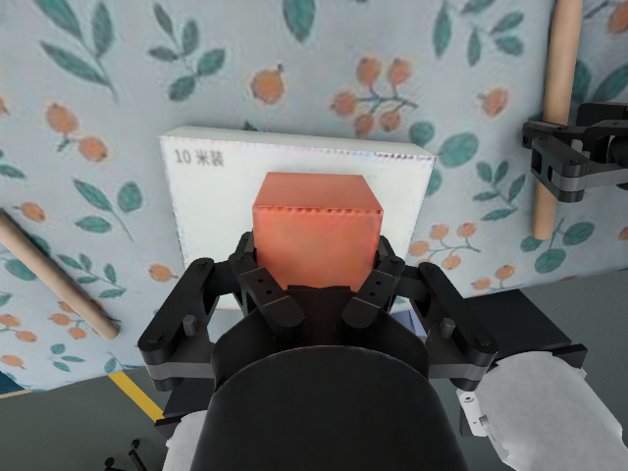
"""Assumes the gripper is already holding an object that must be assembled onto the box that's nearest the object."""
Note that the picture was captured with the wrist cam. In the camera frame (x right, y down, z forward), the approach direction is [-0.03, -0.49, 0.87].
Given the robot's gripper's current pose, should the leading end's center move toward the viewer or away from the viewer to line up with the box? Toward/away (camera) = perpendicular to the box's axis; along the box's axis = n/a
Away

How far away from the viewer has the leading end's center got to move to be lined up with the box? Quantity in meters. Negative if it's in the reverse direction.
+0.030

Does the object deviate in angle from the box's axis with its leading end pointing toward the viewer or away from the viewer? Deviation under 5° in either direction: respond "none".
none
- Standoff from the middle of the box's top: 0.001 m
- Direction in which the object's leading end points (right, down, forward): [-0.03, -0.49, 0.87]
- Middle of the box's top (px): (296, 244)
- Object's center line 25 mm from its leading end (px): (314, 228)
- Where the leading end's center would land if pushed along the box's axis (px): (313, 213)
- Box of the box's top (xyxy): [156, 134, 437, 317]

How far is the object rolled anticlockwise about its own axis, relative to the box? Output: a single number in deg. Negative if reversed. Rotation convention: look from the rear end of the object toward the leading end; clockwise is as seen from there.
+2

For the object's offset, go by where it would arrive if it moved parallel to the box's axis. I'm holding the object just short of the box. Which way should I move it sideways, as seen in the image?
Left.

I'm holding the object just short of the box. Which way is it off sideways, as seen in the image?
Right.
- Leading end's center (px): (313, 213)
